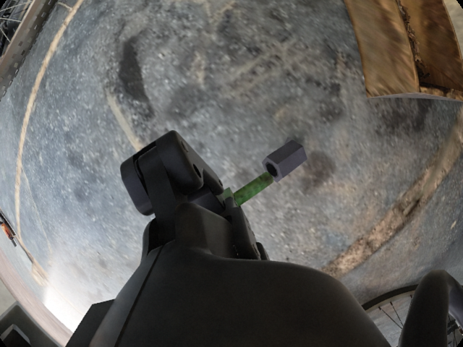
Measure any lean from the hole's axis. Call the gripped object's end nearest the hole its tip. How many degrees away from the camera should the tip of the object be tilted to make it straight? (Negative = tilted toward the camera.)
4.6°
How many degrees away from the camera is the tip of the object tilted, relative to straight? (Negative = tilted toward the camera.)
-4.6°
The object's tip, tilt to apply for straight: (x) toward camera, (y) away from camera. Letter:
y
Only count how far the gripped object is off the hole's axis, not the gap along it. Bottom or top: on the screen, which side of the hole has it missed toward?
bottom
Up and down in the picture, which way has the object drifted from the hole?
Down
